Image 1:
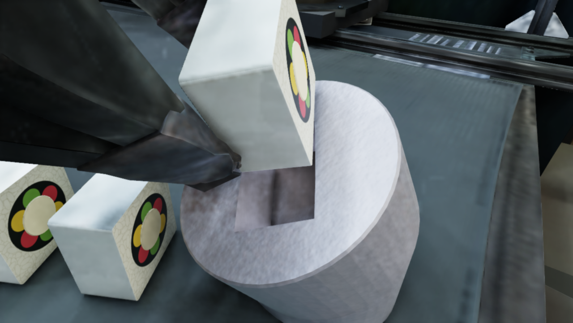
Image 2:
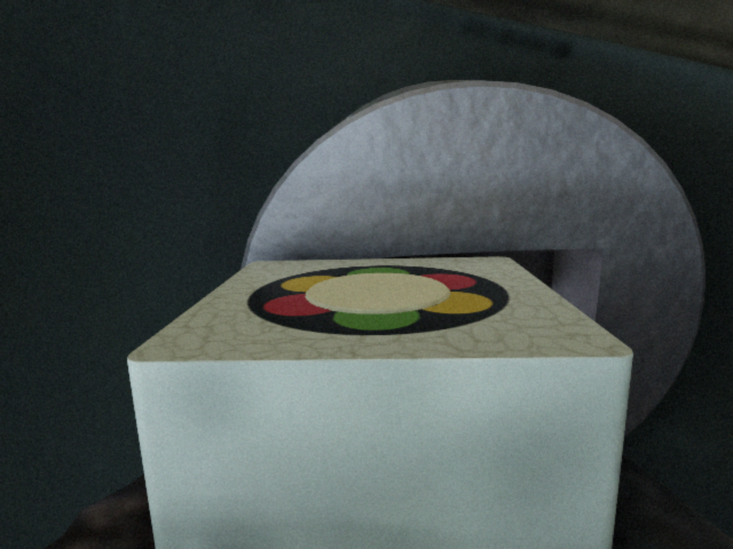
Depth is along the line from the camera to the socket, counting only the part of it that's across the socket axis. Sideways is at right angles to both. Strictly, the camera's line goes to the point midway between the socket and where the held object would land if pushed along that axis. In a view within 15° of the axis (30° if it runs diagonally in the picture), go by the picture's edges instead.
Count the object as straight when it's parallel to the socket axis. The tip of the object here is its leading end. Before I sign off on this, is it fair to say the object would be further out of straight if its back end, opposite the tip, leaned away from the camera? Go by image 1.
No

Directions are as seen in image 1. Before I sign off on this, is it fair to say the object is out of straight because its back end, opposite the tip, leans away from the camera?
No

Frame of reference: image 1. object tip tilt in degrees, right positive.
-7

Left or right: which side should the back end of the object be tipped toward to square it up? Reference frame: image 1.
Left

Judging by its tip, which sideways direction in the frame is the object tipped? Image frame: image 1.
Left

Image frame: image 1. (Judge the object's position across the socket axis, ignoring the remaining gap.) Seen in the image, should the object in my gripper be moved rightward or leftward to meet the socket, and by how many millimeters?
Leftward, 9 mm

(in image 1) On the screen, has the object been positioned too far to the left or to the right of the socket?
It has been positioned too far to the right.

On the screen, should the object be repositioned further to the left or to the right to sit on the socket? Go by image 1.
It should be repositioned further to the left.

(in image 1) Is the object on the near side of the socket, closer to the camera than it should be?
No

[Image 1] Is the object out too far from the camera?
Yes

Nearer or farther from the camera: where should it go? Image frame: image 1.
nearer

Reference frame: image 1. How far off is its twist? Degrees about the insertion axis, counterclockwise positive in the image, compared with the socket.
-2
